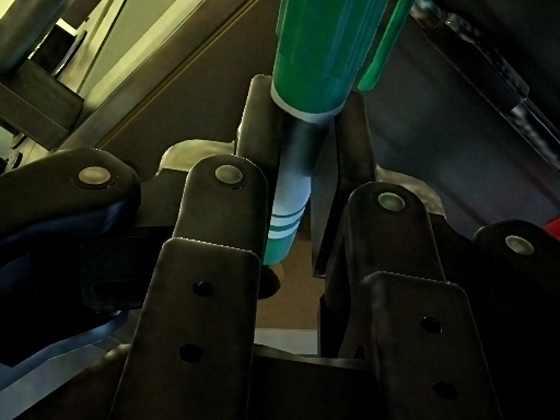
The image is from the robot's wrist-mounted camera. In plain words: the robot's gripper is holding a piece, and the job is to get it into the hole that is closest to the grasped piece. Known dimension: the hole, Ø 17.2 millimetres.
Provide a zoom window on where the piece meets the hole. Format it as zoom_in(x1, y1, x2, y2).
zoom_in(170, 140, 360, 330)
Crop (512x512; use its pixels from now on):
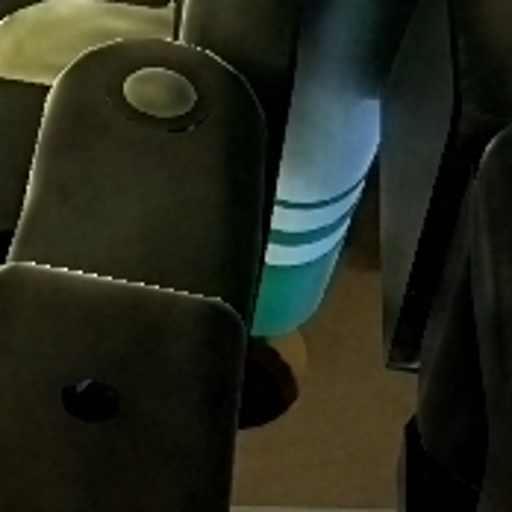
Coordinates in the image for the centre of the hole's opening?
[234, 359]
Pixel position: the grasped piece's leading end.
[260, 275]
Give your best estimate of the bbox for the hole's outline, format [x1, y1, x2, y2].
[161, 292, 307, 429]
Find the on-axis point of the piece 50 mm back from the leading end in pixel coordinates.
[317, 72]
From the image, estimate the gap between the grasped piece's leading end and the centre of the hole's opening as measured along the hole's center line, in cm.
1.4 cm
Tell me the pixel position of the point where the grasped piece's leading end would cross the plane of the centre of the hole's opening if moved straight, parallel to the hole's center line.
[246, 326]
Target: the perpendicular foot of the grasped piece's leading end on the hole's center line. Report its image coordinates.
[248, 310]
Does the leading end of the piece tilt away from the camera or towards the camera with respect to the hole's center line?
away
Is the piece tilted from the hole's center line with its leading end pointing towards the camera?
no
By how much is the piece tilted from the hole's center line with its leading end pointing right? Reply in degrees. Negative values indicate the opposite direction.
0
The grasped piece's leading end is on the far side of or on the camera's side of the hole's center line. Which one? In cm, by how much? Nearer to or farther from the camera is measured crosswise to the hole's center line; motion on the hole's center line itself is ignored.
far side, 0.4 cm
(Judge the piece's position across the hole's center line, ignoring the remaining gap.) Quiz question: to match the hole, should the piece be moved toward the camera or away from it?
Toward it
